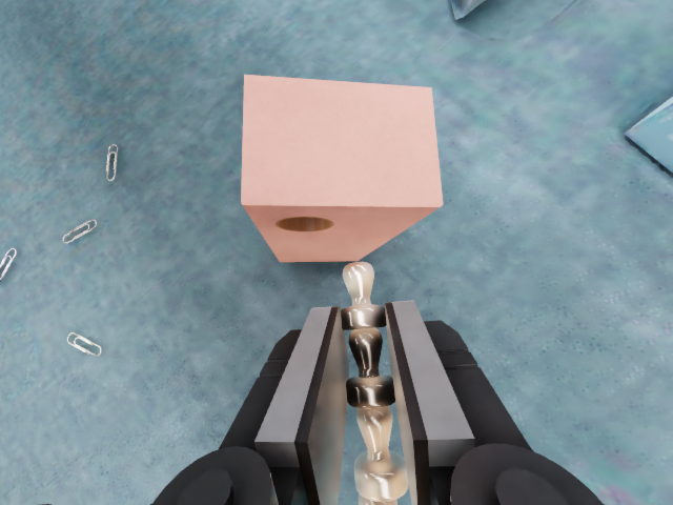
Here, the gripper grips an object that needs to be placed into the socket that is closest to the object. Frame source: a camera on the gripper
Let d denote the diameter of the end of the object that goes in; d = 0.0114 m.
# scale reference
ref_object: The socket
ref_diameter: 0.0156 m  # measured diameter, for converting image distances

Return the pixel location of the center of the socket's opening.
[304, 224]
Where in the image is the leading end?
[357, 263]
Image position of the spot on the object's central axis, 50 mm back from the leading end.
[381, 489]
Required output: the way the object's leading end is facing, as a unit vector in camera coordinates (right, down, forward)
[-0.08, -0.96, 0.27]
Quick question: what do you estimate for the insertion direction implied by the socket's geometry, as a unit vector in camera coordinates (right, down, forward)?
[-0.03, -0.99, 0.16]
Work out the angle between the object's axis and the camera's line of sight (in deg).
77 degrees
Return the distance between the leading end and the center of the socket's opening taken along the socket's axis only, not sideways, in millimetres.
12.6 mm
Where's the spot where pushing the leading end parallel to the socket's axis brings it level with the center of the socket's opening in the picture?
[355, 217]
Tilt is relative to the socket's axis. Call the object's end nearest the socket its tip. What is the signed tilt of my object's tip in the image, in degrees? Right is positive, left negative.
-3°
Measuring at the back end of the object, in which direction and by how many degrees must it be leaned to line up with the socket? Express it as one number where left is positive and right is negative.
+3°
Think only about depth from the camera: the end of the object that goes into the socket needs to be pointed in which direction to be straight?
Toward the camera
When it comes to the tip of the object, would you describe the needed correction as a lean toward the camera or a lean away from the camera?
Toward
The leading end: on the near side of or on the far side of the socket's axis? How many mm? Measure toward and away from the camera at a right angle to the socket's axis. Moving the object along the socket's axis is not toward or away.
near side, 6.3 mm
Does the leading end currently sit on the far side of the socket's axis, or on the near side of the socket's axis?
near side
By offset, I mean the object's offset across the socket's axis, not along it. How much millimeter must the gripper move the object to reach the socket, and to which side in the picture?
14.2 mm to the left
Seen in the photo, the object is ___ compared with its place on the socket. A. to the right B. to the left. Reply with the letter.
A
